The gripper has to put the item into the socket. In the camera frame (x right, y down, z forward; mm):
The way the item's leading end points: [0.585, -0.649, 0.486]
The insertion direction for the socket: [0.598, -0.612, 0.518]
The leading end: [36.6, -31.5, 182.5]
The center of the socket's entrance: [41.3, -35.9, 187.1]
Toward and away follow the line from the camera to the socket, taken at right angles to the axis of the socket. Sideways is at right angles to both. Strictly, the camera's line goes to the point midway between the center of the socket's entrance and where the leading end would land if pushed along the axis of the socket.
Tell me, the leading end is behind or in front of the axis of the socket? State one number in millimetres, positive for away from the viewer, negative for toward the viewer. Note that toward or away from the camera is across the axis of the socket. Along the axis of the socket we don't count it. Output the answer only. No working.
-0.6
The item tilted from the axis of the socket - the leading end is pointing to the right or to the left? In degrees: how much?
2 deg left
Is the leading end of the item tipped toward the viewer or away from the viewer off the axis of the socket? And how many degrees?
2 deg toward
